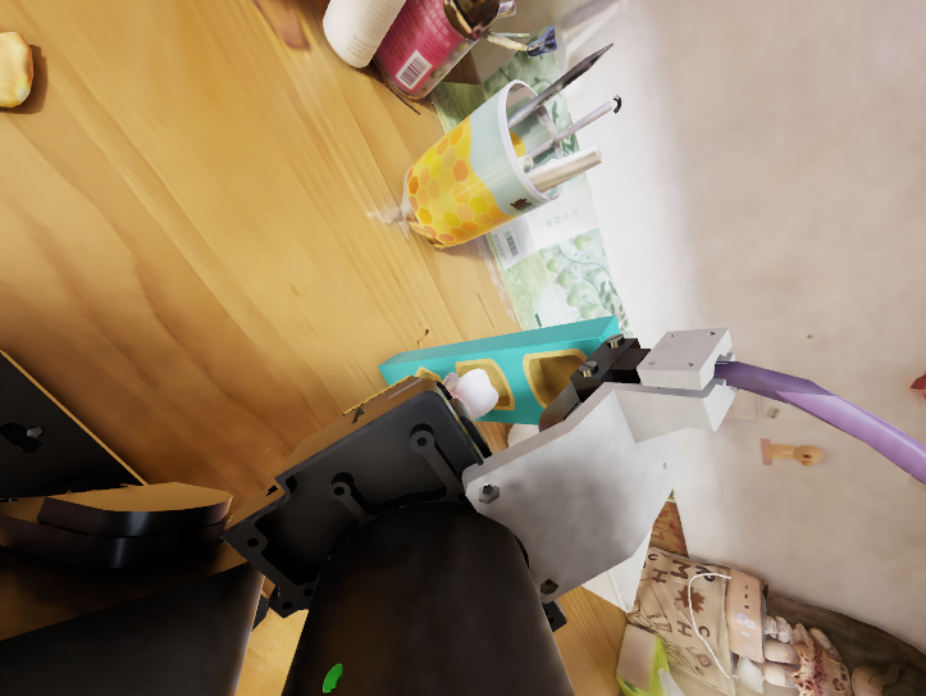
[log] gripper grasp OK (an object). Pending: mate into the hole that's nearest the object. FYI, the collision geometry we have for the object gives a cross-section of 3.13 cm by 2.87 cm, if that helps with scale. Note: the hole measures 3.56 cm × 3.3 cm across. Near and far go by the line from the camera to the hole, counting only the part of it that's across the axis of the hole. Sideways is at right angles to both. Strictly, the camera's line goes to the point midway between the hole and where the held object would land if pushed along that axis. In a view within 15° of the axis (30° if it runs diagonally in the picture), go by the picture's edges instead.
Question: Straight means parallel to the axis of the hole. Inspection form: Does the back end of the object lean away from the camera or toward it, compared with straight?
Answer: The back end leans 5° away from the camera.

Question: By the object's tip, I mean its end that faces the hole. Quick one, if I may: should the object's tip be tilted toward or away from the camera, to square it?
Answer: Away

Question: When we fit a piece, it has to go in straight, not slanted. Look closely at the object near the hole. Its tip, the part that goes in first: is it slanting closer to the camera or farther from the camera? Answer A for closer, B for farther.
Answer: A

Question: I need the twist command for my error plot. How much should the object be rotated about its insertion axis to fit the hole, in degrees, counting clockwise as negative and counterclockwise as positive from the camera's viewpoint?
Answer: -5°

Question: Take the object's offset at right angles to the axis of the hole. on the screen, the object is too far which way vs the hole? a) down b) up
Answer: b

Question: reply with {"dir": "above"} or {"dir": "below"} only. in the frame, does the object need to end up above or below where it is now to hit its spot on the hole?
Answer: {"dir": "below"}

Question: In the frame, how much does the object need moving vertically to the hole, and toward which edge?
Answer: 4 mm, toward the bottom edge
